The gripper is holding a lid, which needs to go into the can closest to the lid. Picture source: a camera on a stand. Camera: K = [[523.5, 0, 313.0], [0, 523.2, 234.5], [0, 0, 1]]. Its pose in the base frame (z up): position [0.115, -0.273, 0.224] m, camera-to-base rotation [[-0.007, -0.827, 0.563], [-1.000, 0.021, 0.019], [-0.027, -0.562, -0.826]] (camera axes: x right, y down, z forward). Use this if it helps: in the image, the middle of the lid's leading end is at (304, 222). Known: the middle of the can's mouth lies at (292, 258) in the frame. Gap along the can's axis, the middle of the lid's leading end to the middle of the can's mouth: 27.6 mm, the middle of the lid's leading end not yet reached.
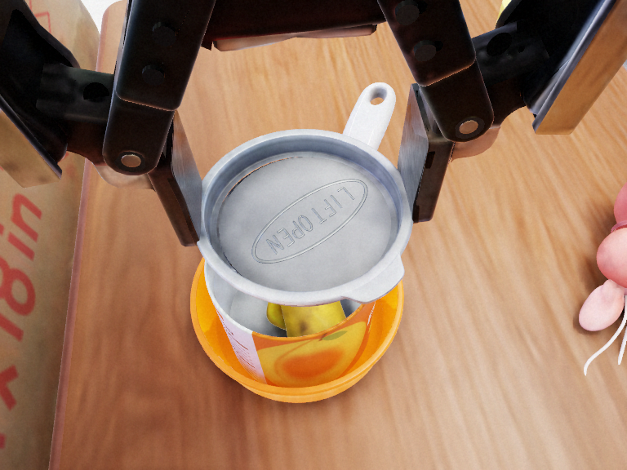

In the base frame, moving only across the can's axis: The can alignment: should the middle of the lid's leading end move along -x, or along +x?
+x
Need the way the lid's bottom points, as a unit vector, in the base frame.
[-0.01, 0.00, -1.00]
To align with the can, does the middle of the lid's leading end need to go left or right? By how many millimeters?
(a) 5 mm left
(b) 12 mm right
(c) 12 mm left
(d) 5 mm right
a
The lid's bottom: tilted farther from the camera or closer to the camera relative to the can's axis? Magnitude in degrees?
1° closer
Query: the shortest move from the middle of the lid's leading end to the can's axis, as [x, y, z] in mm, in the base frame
[3.7, 5.4, 0.0]
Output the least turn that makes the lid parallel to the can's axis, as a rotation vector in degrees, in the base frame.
[0, -1, 0]
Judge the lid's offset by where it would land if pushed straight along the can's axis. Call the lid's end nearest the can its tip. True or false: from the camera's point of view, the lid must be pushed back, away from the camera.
True
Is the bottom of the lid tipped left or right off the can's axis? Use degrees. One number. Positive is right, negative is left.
0
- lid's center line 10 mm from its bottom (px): (302, 202)
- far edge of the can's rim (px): (286, 192)
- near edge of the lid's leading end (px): (313, 308)
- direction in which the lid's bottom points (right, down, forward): [0.03, 0.57, 0.82]
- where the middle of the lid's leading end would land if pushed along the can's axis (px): (307, 267)
